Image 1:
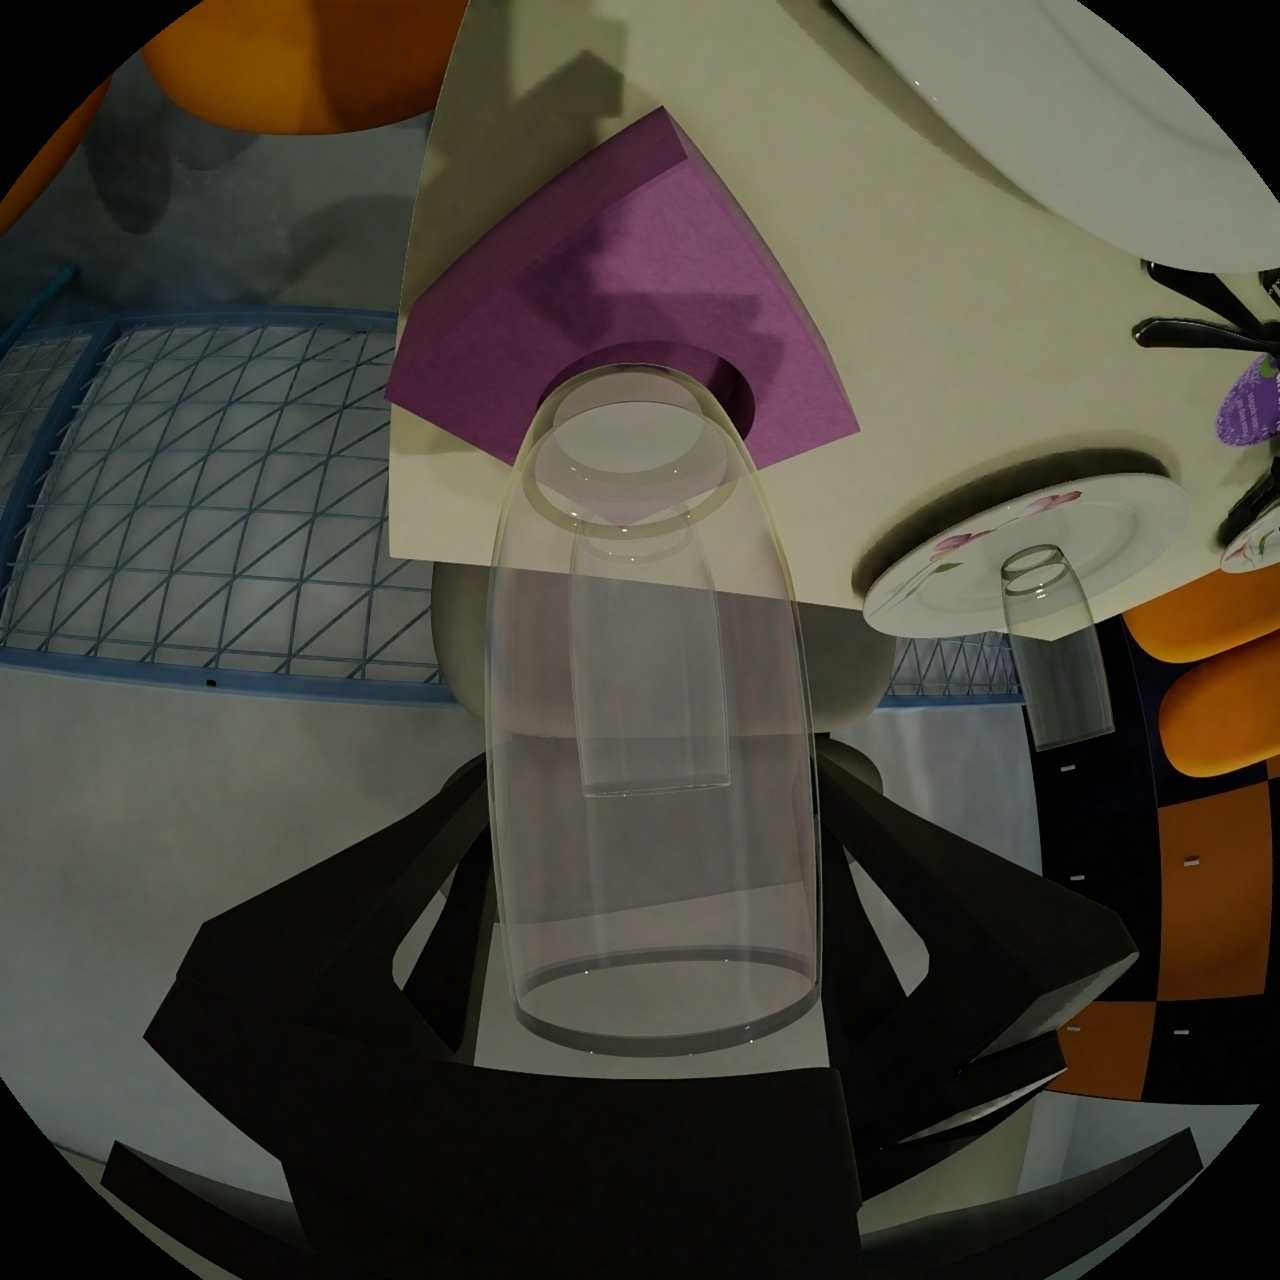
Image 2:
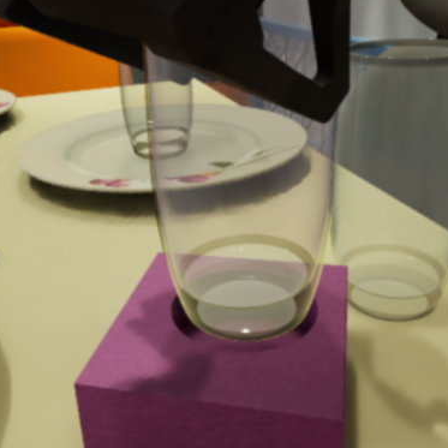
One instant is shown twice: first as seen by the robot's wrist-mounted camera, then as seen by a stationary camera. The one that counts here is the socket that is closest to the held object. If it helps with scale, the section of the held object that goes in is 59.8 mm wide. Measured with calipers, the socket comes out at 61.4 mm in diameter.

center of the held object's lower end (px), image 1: (628, 427)
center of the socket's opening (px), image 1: (645, 423)
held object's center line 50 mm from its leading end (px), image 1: (640, 595)
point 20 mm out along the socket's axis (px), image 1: (652, 480)
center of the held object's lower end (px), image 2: (246, 306)
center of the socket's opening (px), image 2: (243, 306)
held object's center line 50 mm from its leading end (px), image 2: (242, 194)
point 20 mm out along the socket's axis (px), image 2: (242, 264)
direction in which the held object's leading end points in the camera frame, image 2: [0.07, 0.92, 0.39]
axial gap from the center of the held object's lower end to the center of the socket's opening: 4 mm
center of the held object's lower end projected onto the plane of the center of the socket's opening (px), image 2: (246, 314)
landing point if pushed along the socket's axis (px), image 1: (627, 417)

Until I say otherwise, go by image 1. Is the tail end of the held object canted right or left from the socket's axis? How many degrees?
0°

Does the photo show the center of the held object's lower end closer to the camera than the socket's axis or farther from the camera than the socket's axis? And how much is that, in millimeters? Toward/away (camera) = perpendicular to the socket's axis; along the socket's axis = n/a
closer, 3 mm

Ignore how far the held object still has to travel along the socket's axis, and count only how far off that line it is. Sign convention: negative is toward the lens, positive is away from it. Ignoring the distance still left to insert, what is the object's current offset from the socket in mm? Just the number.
-3

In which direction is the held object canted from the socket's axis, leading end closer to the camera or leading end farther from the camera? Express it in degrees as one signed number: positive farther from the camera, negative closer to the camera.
2

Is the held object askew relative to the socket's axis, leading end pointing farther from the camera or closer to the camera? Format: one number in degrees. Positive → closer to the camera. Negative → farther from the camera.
-2

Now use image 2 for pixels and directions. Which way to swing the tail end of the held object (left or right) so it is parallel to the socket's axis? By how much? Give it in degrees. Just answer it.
right, 1°
